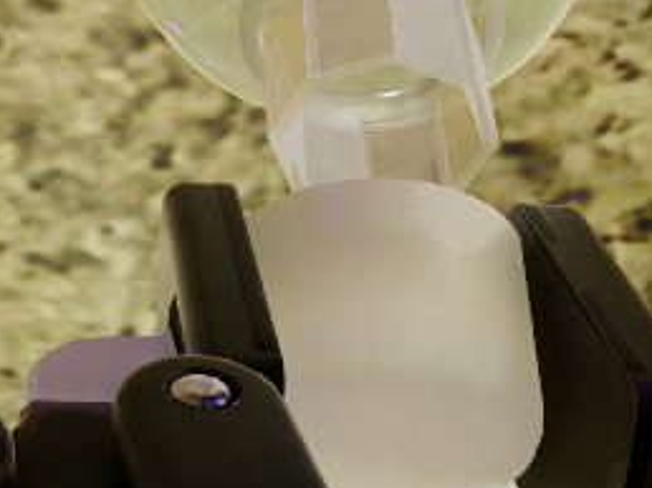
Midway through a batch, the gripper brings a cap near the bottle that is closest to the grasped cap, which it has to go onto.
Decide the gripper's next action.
Swing the cap's rear end 11° toward the camera, pivoting on its leading end. Shift the cap 2.7 mm right. Then push it straight on.
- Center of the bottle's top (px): x=383, y=141
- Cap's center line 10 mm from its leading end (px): x=376, y=360
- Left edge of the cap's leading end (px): x=217, y=274
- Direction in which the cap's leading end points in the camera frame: [0.06, -0.75, 0.66]
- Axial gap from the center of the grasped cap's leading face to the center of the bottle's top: 16.7 mm
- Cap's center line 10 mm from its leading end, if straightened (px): x=377, y=346
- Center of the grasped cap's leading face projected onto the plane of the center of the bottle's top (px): x=355, y=143
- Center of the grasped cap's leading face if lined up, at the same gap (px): x=398, y=262
